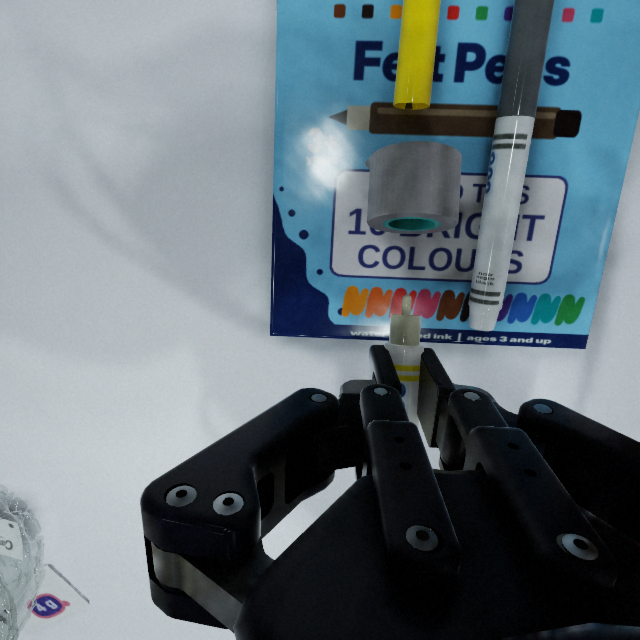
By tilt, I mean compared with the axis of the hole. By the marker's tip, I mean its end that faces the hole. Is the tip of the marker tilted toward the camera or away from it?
toward
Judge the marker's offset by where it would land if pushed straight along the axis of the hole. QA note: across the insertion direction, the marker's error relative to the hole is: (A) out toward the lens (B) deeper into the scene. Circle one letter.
A
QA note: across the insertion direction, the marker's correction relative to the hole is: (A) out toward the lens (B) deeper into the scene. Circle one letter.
B
